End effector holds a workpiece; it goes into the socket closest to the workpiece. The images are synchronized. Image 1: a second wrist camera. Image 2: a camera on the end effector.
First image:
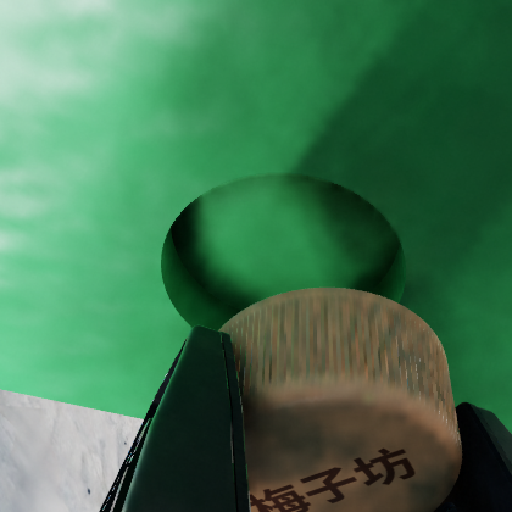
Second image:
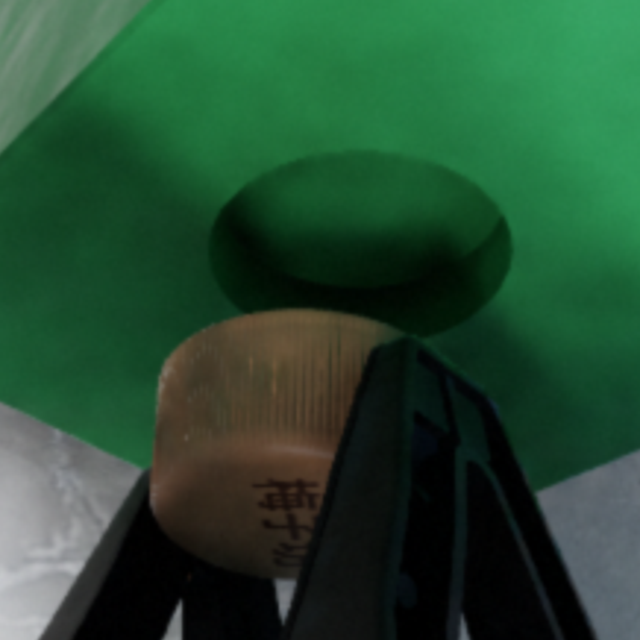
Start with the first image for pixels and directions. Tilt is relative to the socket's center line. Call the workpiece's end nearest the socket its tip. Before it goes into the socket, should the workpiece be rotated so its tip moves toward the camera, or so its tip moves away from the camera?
It should be rotated so its tip moves toward the camera.
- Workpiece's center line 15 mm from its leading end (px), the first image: [328, 481]
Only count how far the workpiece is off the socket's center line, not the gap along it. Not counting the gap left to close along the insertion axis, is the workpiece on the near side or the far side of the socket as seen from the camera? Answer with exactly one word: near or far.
far
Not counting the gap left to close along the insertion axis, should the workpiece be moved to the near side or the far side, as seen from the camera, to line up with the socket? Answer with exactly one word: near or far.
near
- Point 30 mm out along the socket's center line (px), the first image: [276, 463]
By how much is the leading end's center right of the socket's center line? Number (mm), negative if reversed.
5.4
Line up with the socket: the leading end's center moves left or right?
Left
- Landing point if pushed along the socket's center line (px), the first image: [324, 297]
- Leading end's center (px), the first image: [325, 381]
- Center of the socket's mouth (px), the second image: [357, 259]
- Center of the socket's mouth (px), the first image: [284, 278]
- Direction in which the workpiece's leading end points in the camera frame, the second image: [0.08, -0.86, 0.51]
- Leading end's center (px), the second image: [302, 393]
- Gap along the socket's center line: 15.3 mm
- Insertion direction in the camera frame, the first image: [-0.03, -0.73, 0.68]
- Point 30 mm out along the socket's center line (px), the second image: [350, 502]
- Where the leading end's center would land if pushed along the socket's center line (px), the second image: [309, 279]
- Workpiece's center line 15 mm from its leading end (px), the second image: [298, 522]
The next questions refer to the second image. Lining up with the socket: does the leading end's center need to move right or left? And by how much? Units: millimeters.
Right, 5.1 mm
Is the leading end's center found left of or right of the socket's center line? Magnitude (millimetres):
Left, 5.1 mm
